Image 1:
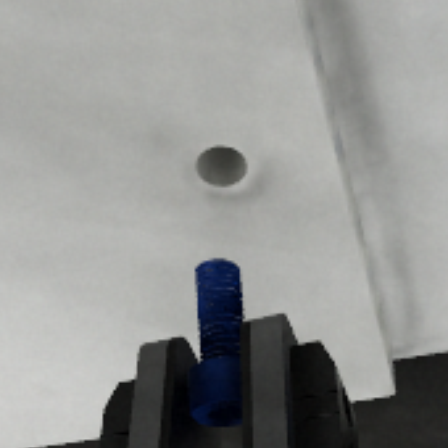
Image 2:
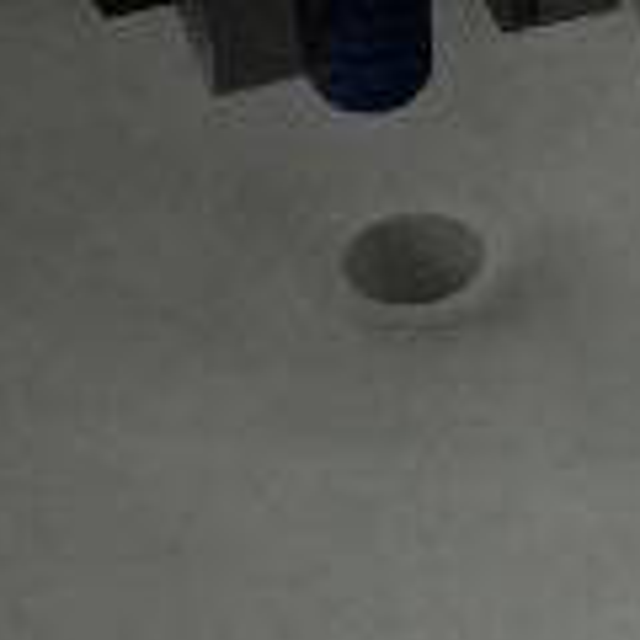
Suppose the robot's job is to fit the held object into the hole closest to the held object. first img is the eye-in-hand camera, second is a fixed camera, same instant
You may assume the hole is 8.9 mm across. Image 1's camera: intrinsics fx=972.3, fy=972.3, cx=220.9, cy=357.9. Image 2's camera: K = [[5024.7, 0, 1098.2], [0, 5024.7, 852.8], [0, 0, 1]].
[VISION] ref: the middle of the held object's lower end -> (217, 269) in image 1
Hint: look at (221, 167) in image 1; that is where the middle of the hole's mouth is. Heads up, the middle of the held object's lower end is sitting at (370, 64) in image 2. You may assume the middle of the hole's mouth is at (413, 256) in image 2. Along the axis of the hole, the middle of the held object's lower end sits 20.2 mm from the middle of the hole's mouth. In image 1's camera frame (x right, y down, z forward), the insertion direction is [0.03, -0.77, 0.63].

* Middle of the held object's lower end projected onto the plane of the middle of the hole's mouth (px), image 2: (407, 311)
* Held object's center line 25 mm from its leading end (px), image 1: (227, 406)
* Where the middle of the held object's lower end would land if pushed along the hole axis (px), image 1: (221, 190)

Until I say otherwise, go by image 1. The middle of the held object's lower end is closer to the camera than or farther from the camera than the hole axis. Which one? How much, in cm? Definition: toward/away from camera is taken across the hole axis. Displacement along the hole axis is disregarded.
Farther, 0.54 cm

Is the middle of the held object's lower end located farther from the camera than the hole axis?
Yes

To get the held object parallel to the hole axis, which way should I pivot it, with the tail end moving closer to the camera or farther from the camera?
Closer

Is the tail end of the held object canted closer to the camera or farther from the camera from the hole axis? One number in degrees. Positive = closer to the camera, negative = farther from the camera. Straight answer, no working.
-16
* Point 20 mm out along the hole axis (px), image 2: (378, 13)

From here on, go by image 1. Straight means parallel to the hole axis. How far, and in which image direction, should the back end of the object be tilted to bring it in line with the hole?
6° to the left
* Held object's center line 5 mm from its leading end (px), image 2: (367, 16)
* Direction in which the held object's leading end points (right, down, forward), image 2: [-0.09, 0.45, 0.89]

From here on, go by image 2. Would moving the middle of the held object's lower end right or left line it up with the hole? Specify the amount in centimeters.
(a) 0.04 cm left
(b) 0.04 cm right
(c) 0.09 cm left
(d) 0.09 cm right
d

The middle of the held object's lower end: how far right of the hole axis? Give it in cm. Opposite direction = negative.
-0.09
